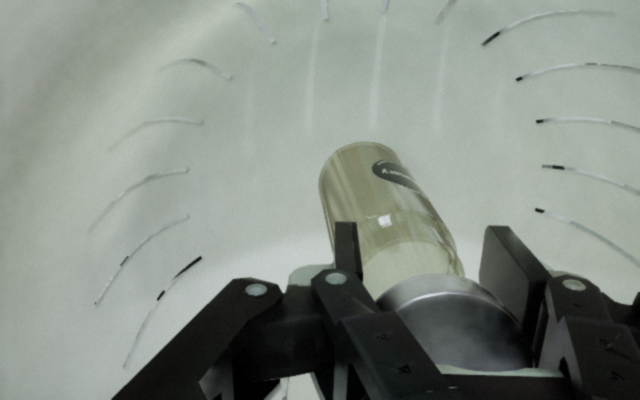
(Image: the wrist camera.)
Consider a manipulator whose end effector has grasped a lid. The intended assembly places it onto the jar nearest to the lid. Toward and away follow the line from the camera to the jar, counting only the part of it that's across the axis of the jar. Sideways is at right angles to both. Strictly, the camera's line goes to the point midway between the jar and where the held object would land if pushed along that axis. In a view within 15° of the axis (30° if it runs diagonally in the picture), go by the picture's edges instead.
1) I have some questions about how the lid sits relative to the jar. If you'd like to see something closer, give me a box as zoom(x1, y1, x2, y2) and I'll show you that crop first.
zoom(310, 120, 590, 400)
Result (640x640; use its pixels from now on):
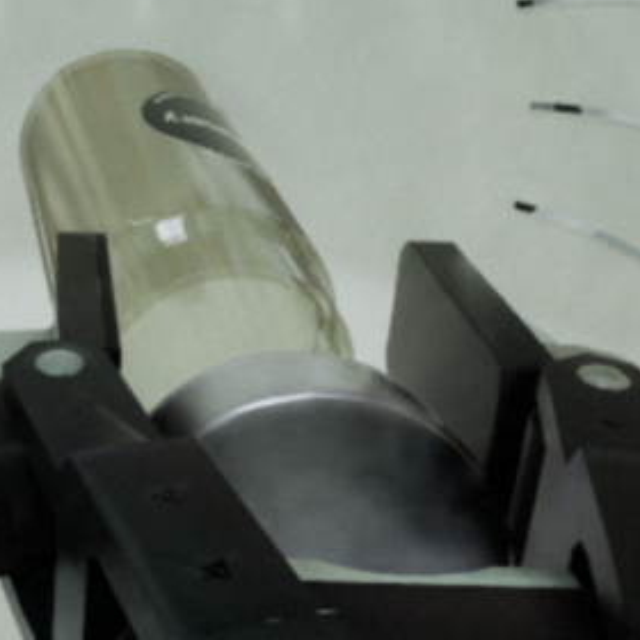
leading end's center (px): (285, 528)
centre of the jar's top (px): (224, 385)
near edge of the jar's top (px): (178, 279)
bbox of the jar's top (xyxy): [90, 269, 355, 492]
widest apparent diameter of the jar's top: 270 px
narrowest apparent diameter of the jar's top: 217 px
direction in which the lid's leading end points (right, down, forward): [-0.01, -0.16, 0.99]
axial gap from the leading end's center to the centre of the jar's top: 30.5 mm
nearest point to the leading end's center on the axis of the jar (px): (286, 532)
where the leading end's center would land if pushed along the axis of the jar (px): (223, 382)
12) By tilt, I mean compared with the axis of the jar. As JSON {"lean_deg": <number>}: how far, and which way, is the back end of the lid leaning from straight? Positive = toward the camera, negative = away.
{"lean_deg": 17}
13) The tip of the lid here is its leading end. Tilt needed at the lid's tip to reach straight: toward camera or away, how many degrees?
Toward, 17°
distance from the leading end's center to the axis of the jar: 0.6 mm
